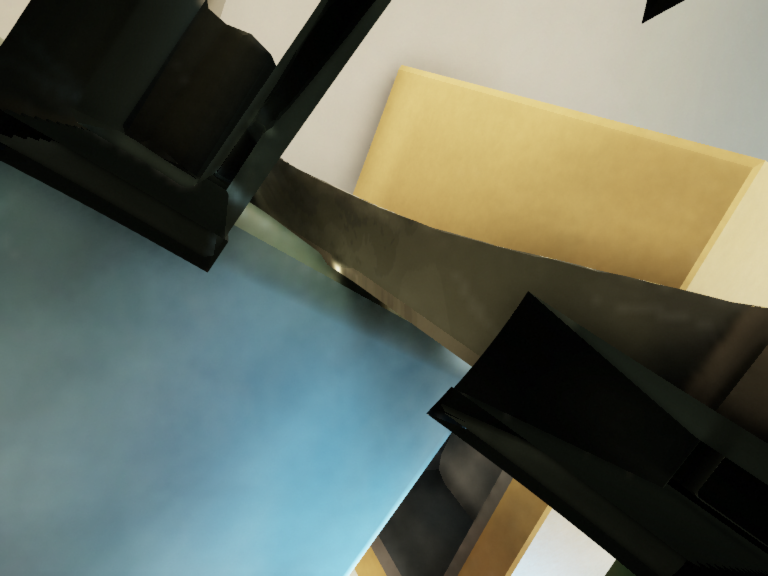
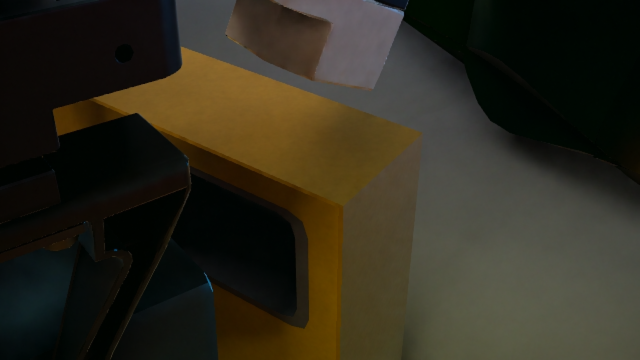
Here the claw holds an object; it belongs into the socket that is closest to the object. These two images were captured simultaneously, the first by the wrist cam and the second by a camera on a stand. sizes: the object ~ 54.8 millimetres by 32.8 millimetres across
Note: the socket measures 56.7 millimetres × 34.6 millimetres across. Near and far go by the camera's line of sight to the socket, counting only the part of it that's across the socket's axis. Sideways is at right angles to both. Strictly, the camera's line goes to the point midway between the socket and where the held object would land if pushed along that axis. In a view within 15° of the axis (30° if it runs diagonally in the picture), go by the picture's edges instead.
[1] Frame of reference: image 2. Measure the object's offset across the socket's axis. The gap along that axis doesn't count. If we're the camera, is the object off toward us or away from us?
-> toward us
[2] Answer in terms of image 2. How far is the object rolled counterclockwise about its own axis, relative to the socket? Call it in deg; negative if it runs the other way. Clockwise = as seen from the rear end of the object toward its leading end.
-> 3
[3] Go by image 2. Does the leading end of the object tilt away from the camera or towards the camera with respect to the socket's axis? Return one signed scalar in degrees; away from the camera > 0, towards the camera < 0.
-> -9
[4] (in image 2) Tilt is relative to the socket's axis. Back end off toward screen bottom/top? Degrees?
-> Toward screen top, 16°
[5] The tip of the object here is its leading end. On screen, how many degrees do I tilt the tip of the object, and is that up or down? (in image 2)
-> 16°, up
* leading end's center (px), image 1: (354, 445)
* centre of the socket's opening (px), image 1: (431, 431)
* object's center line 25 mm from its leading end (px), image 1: (239, 417)
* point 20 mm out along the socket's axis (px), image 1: (345, 434)
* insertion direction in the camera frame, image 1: [0.80, 0.13, 0.58]
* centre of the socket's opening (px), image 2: (210, 231)
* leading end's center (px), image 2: (167, 270)
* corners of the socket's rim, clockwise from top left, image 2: (125, 143), (294, 220), (297, 322), (143, 240)
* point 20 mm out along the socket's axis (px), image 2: (155, 274)
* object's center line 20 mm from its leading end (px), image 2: (90, 302)
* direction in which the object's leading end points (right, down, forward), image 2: [0.80, -0.31, 0.52]
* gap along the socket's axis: 17.8 mm
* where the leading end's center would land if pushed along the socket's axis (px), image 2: (215, 232)
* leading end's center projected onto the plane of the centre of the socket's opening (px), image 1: (429, 440)
